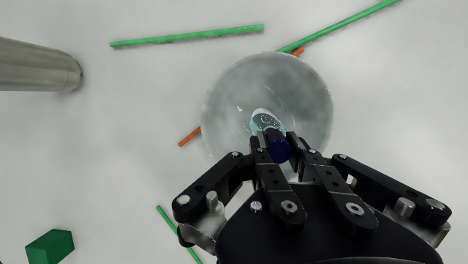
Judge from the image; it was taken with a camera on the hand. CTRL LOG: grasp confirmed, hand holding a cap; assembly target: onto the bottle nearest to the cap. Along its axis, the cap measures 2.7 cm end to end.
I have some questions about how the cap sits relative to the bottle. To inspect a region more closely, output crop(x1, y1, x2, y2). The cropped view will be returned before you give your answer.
crop(220, 90, 320, 190)
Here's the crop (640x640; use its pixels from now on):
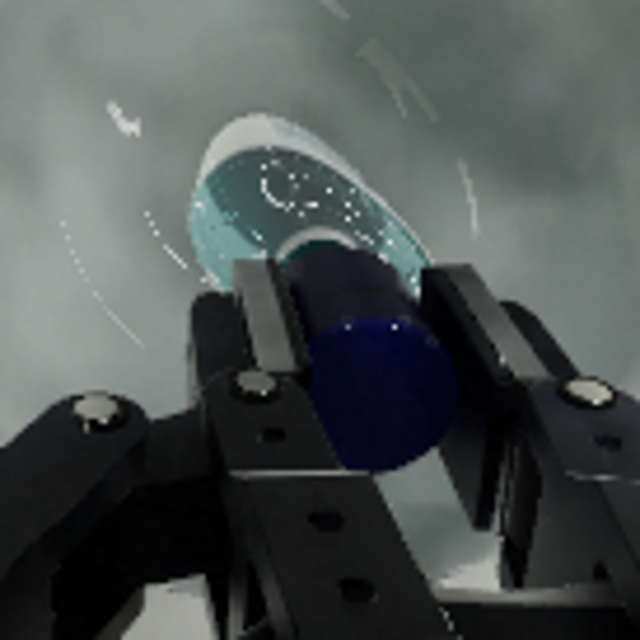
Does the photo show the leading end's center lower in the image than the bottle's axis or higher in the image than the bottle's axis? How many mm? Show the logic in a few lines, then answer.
Leading end at (335, 315), bottle at (319, 272)
Gap along the axis ≈ 13.5 mm
Pushed straight on, it lands at (328, 296)
Its miss has a component of 23.7 px toward the bottom of the picture
Scale that way ≈ 5.8 px/mm
Offset = 23.7 / 5.8 = 4.1 mm
Answer: 4.1 mm lower
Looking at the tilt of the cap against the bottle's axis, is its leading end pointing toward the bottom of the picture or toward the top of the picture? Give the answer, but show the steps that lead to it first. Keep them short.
Leading end at (335, 315)
20 mm back along its center line: (360, 378)
If it were straight, that would be at (348, 350)
The difference has a component of 29.3 px toward the bottom of the picture
At about 6.91 px/mm, that's 29.3 / 6.91 = 4.2 mm
Its tail end leans asin(4.2 / 20) = 12° that way, so its leading end points toward the top of the picture
Answer: up
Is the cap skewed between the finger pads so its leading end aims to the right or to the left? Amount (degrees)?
0°
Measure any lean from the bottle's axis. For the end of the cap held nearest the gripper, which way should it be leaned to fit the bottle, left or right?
left
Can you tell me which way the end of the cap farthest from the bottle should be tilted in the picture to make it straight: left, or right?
Left
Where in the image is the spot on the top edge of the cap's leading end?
(342, 245)
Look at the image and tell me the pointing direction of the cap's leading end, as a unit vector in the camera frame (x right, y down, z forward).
[0.03, -0.40, 0.92]
